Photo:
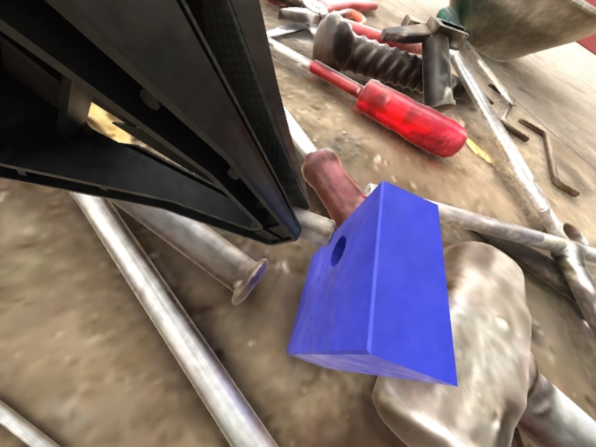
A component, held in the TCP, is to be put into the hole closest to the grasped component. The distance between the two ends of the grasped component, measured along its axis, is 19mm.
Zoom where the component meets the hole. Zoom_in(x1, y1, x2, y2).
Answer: zoom_in(290, 180, 390, 280)
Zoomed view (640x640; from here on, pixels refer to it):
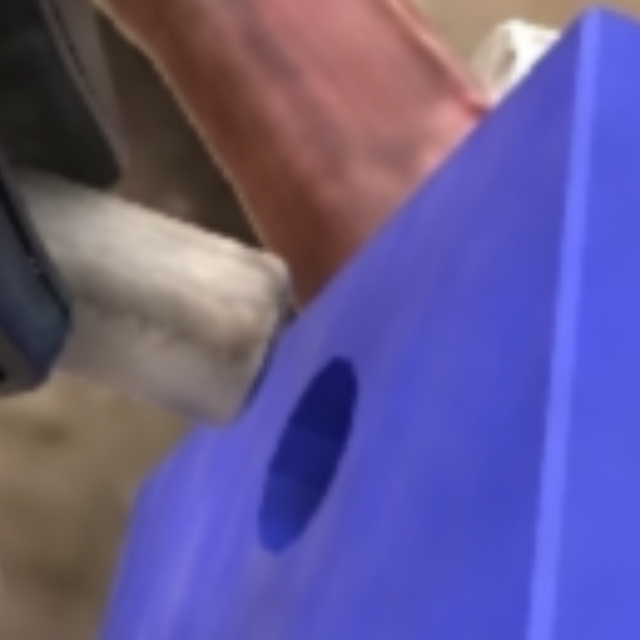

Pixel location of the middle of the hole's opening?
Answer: (305, 454)

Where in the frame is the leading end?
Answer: (258, 348)

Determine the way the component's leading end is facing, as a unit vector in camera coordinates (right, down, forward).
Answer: [0.94, 0.34, 0.05]

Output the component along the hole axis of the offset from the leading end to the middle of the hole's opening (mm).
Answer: 5.3 mm

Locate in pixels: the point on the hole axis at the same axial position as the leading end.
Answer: (219, 418)

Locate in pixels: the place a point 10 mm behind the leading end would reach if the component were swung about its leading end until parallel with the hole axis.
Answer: (88, 278)

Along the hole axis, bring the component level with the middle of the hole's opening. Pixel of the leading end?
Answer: (347, 385)

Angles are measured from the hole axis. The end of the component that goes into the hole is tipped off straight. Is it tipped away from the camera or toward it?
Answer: toward

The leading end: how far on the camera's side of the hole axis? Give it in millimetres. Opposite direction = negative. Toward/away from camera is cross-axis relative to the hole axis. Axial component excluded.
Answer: 2.2

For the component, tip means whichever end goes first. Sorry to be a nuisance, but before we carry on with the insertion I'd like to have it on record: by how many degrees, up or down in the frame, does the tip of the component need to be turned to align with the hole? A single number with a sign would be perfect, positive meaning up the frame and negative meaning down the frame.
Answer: -2.3°

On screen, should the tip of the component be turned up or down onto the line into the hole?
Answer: down

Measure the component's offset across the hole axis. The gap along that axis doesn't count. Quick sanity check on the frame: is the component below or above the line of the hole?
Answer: Above
